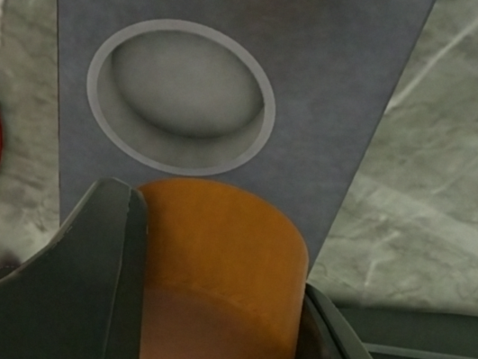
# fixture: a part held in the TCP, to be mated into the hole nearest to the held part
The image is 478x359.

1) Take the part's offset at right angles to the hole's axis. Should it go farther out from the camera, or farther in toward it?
Farther out from the camera, 2.8 mm.

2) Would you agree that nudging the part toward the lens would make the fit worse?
Yes

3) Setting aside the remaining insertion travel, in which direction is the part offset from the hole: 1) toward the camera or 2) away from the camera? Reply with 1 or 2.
1

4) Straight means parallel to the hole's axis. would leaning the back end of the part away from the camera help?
no

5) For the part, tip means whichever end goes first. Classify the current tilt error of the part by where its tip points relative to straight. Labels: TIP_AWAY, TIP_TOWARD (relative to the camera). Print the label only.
TIP_TOWARD

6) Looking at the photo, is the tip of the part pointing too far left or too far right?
It's pointing too far right.

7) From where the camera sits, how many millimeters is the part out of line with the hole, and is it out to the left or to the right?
10.6 mm, to the right

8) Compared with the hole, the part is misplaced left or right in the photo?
Right
